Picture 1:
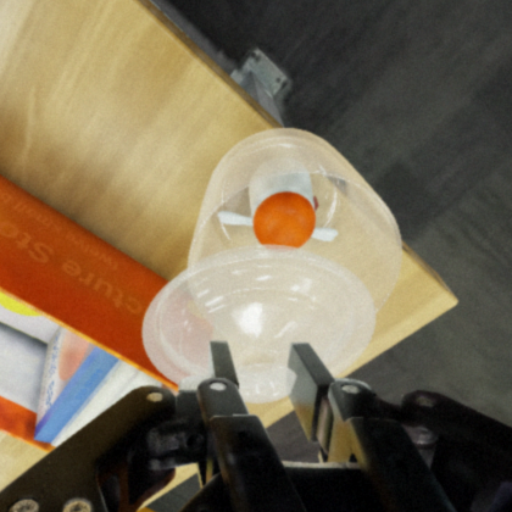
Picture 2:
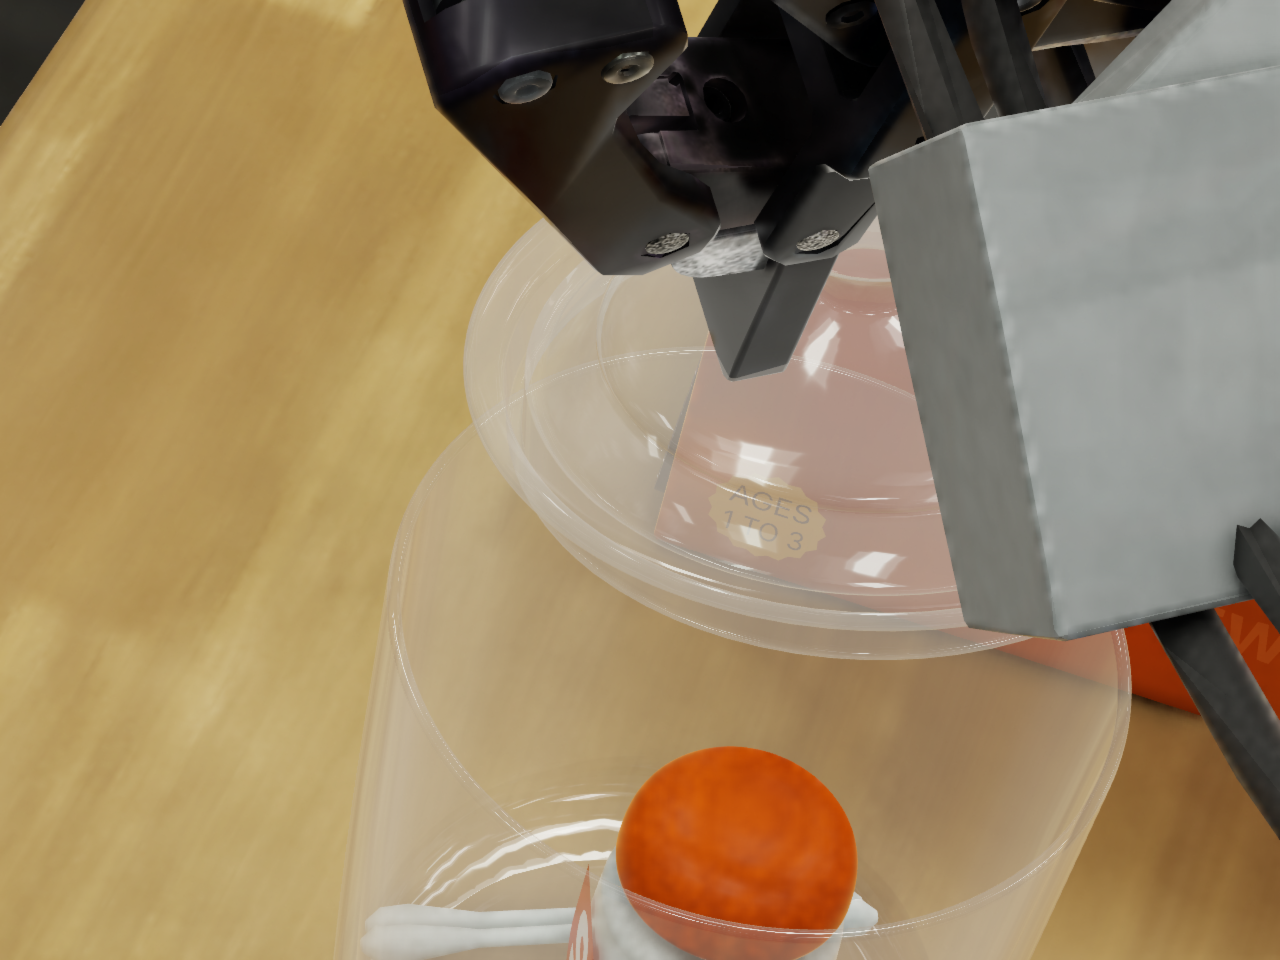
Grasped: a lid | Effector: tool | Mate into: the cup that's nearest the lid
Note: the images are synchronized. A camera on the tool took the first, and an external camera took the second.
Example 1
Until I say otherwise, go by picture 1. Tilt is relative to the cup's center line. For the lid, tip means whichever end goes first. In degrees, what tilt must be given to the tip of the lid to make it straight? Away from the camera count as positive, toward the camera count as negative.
+13°
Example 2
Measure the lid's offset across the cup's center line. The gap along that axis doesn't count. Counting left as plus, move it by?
-17.9 mm
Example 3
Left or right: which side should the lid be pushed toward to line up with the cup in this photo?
right
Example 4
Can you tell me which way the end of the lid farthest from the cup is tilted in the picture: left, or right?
Right
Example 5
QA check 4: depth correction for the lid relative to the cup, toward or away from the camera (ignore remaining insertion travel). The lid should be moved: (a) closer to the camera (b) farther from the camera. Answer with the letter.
a
